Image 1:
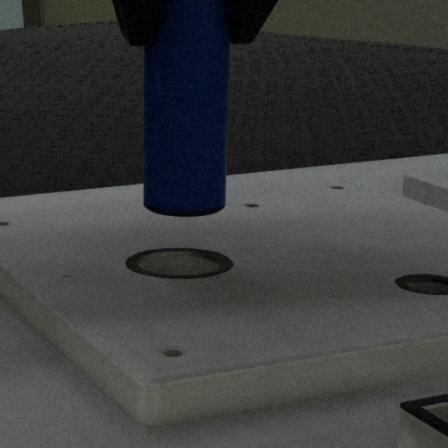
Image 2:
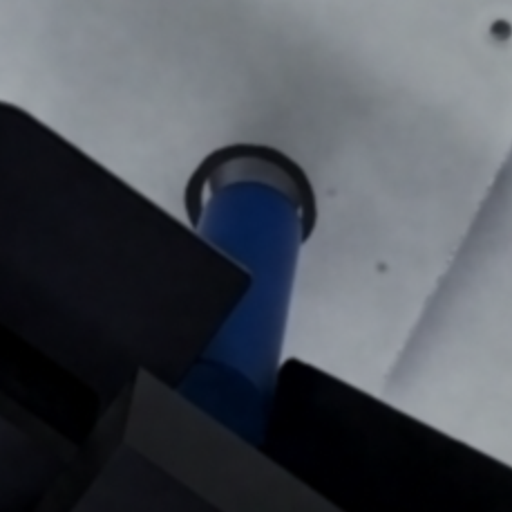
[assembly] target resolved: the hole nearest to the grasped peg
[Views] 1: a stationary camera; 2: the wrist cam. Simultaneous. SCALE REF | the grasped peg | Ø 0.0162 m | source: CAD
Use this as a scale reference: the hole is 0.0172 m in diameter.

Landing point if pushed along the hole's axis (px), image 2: (261, 190)
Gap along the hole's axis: 12.6 mm
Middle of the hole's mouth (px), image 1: (179, 262)
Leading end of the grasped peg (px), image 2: (251, 227)

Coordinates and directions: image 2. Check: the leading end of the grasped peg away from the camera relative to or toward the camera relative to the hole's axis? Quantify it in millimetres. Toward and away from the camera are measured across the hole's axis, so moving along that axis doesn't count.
Toward, 3.0 mm

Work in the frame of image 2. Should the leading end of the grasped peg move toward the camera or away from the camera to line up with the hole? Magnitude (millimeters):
Away, 3.0 mm
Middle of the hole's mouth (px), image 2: (251, 204)
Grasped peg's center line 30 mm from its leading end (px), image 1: (186, 54)
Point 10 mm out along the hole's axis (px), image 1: (179, 215)

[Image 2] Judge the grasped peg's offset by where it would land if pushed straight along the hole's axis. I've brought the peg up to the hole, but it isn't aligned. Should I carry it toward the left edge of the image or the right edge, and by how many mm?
The left edge, 1.0 mm

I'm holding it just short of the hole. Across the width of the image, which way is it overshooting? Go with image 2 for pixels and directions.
To the right.
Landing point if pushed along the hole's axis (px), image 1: (183, 267)
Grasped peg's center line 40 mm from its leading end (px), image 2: (213, 375)

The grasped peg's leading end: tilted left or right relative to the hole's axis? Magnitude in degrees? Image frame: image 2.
0°
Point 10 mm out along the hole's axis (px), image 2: (243, 233)
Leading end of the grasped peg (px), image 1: (184, 206)
